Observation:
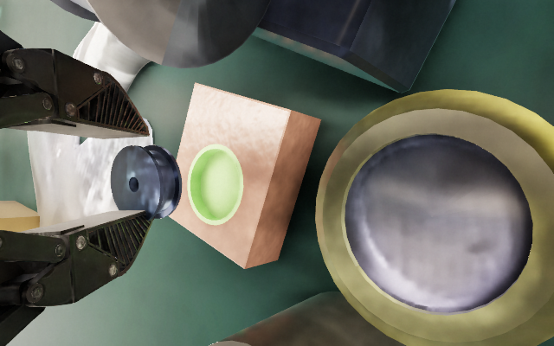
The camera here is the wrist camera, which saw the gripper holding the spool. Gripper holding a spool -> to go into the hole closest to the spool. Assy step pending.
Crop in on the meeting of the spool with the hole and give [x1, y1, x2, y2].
[110, 80, 310, 280]
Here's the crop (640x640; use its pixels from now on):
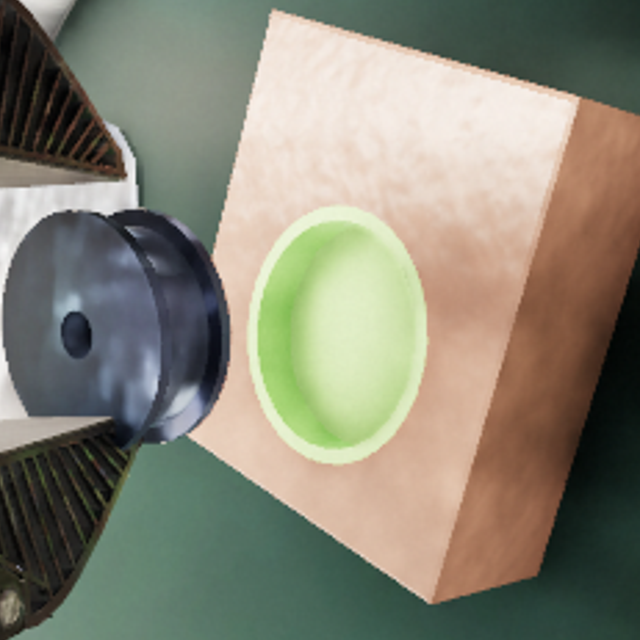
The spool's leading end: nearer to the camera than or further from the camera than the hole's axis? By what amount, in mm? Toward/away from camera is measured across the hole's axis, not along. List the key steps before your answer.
Leading end at (148, 325), hole at (331, 334)
Gap along the axis ≈ 31.1 mm
Pushed straight in, it lands at (288, 328)
Its miss has a component of 43.3 px further from the camera
Scale that way ≈ 3.53 px/mm
Offset = 43.3 / 3.53 = 12.3 mm
So: 12.3 mm further
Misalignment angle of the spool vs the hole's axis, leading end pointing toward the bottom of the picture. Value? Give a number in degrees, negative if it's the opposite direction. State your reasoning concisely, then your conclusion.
Leading end at (148, 325)
10 mm back along its center line: (98, 332)
If it were straight, that would be at (95, 324)
The difference has a component of 7.1 px toward the bottom of the picture
At about 6.03 px/mm, that's 7.1 / 6.03 = 1.2 mm
Its rear end leans asin(1.2 / 10) = 7° that way, so its leading end points toward the top of the picture
So: -7
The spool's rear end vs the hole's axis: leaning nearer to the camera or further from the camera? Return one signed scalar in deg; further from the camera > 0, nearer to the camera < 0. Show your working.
If it were straight, the spool would be seen about 56° from end-on
It's seen about 51° from end-on
Its rear end leans 56 - 51 = 5° nearer to the camera, so its leading end points further from the camera
So: -5
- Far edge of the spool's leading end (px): (73, 326)
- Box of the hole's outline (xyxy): [257, 221, 415, 449]
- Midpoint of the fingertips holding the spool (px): (74, 332)
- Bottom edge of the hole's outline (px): (328, 449)
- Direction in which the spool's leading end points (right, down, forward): [0.53, -0.08, 0.85]
